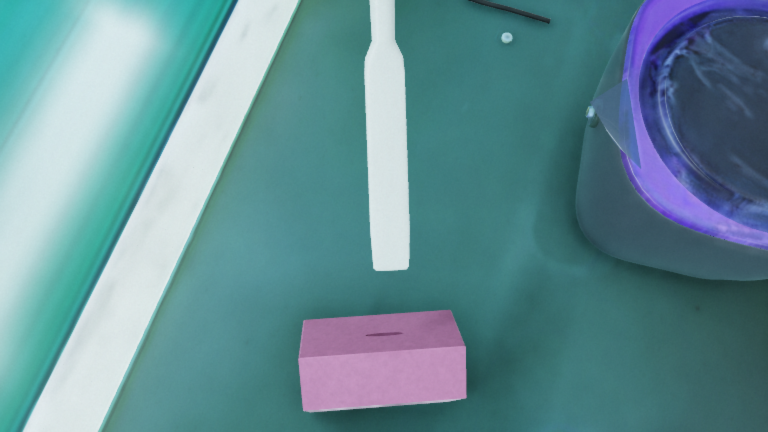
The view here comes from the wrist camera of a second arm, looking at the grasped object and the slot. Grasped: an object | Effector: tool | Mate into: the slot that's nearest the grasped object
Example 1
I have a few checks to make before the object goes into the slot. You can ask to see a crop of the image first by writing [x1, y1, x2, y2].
[260, 90, 520, 350]
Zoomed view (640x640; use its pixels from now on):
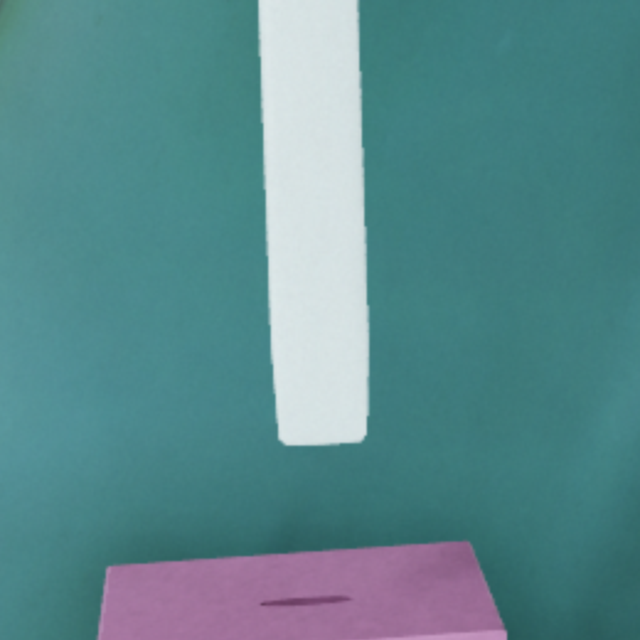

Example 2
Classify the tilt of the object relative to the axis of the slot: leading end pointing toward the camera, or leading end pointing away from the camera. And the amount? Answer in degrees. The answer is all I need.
1° away

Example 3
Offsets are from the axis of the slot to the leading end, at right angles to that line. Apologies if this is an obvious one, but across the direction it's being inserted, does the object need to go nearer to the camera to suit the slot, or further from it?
further

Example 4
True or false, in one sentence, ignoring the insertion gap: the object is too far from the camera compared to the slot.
False, it is not too far from the camera.

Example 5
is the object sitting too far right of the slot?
yes

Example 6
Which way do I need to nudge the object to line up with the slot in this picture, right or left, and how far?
Left, 5 mm

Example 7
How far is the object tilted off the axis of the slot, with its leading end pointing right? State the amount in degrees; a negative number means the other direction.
0

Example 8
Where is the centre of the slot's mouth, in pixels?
[306, 601]

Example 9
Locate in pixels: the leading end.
[323, 443]

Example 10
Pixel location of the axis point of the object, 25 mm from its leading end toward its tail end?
[318, 317]

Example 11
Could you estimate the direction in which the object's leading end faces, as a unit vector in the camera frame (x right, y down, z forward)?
[0.04, 0.95, 0.30]

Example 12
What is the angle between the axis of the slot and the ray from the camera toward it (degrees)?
63
